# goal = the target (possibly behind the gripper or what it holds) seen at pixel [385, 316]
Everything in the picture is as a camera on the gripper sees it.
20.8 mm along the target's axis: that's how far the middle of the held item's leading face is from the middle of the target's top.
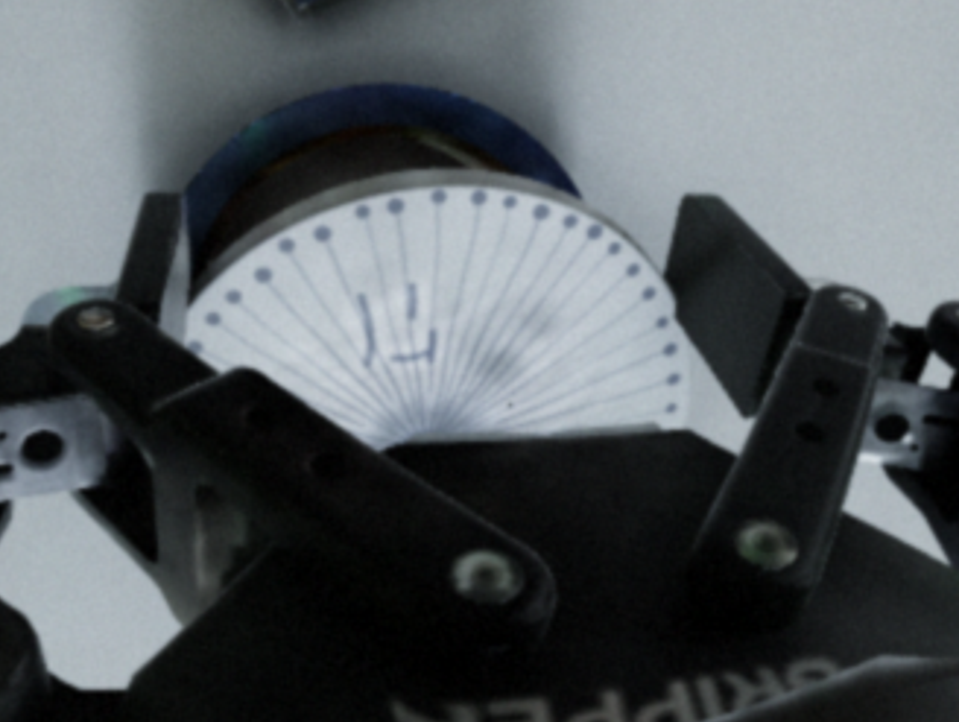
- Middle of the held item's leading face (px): (420, 418)
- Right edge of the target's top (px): (610, 308)
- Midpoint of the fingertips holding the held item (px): (430, 212)
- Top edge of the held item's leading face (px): (444, 165)
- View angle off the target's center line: 14°
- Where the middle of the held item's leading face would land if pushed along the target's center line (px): (403, 389)
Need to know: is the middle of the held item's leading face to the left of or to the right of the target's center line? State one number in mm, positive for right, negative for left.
4.2
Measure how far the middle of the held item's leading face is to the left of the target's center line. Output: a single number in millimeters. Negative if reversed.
-4.2
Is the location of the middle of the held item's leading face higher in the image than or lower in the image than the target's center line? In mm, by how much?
Lower, 15.6 mm
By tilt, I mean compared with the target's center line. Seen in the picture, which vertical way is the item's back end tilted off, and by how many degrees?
Down, 20°
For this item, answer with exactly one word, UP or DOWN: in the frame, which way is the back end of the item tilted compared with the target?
DOWN
